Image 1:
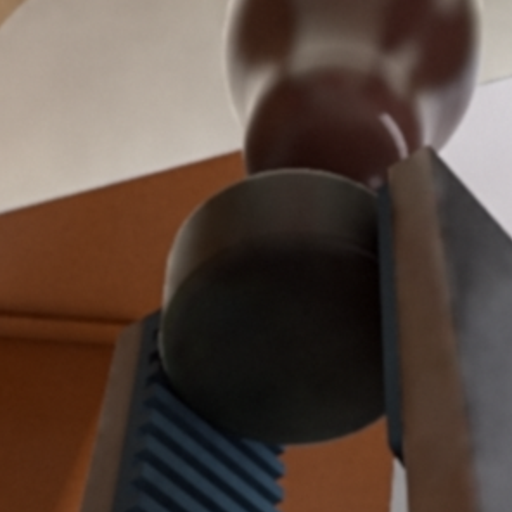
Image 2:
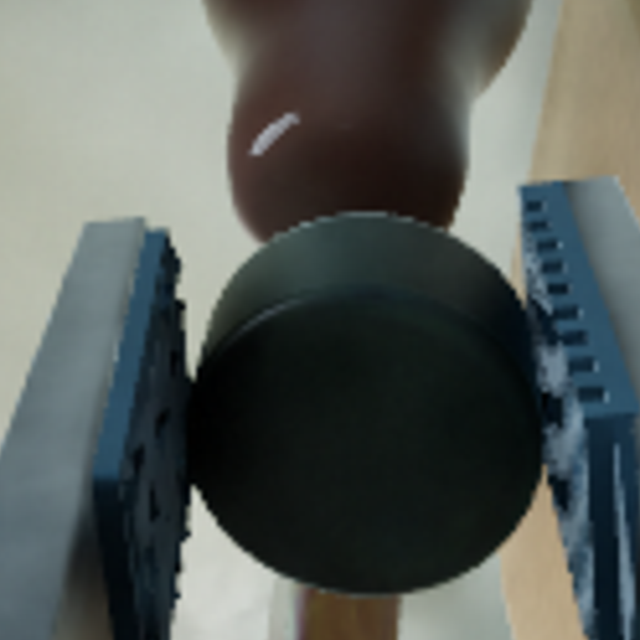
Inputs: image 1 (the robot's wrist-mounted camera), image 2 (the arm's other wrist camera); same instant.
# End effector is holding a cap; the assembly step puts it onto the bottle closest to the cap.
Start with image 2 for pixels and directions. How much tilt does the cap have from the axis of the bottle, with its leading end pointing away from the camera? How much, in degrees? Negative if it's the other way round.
11
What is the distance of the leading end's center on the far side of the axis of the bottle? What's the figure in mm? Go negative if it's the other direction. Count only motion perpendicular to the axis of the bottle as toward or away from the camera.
-2.0
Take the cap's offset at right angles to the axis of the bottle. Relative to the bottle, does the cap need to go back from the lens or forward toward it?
Back from the lens, 2.0 mm.
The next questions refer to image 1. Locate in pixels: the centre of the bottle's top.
(329, 173)
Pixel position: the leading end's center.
(293, 274)
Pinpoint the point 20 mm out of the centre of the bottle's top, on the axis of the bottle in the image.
(317, 231)
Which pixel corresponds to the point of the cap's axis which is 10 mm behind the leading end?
(295, 323)
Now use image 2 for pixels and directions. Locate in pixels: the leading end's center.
(371, 359)
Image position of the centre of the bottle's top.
(342, 208)
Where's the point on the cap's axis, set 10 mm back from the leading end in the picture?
(365, 420)
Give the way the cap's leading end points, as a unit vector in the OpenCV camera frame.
[0.09, -0.33, 0.94]
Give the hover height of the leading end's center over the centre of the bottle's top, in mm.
25.0
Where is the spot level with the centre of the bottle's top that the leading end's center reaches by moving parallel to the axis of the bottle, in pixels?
(381, 196)
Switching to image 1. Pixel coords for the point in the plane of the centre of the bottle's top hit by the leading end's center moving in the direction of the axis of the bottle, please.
(311, 196)
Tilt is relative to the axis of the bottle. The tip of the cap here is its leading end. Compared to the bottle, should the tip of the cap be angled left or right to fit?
Right.
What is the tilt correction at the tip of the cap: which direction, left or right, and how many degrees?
Right, 8°
